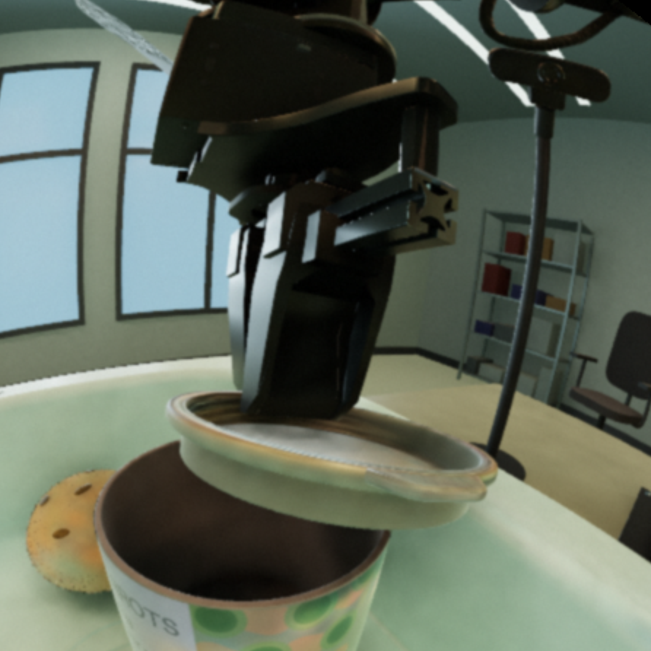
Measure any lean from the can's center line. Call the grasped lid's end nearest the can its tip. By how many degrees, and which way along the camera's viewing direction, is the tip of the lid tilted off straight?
12.1° toward the camera

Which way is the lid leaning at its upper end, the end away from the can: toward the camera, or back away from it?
Back away from it

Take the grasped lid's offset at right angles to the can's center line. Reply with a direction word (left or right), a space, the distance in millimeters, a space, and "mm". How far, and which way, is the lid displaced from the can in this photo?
right 17 mm

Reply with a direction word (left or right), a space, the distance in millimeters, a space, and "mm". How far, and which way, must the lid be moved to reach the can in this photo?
left 17 mm

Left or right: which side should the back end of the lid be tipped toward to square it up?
Left
